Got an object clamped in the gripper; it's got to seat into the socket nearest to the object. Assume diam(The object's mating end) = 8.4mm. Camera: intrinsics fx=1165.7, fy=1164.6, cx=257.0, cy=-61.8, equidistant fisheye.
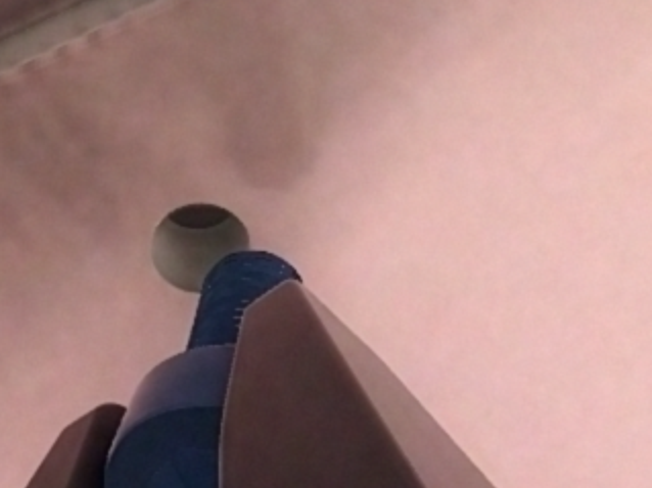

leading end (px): [254, 293]
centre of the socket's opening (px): [200, 249]
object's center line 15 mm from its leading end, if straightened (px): [267, 393]
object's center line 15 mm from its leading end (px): [235, 386]
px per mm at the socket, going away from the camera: 9.8

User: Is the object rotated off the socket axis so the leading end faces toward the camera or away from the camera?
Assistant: away

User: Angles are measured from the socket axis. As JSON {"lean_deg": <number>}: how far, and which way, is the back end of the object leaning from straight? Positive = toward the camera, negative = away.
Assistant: {"lean_deg": 3}

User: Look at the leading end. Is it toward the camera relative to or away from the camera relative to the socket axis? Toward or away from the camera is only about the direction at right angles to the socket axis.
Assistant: toward
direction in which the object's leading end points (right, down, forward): [0.08, -0.15, 0.99]
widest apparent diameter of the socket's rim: 99 px
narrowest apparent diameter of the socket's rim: 87 px
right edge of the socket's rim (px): [250, 245]
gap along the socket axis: 11.8 mm
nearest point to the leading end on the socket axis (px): [203, 312]
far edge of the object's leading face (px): [257, 338]

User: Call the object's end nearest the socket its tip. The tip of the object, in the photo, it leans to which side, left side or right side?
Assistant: right

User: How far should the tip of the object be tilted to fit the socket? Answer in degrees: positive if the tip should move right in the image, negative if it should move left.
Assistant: -8°

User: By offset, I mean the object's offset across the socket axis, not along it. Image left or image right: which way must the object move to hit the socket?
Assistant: Image left

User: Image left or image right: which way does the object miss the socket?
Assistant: Image right
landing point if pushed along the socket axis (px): [246, 232]
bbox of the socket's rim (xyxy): [151, 204, 249, 292]
